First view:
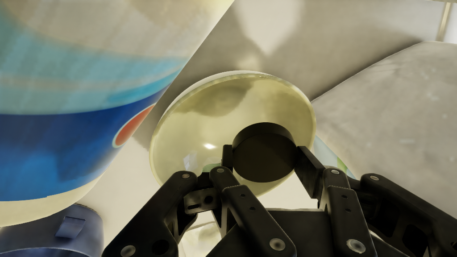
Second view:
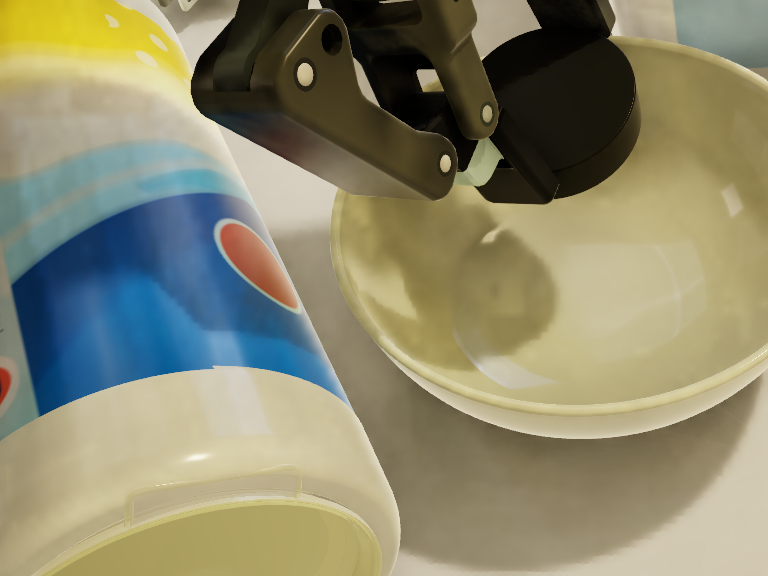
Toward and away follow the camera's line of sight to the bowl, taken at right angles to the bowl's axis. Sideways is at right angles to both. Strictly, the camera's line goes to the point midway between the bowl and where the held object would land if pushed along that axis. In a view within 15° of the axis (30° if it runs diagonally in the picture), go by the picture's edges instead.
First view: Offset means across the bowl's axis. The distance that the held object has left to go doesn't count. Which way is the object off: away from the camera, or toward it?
toward
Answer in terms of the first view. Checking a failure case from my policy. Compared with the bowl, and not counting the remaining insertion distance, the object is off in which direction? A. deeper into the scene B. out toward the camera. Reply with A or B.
B
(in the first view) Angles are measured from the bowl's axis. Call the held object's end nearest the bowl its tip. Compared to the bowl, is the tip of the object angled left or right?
Right.
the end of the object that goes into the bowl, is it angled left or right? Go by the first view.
right
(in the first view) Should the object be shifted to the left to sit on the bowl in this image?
Yes
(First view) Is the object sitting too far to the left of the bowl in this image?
No
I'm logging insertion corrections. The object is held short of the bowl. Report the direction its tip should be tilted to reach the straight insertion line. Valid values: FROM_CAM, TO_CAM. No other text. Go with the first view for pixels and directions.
TO_CAM
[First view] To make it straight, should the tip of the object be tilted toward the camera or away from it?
The tip should be tilted 7° toward the camera.
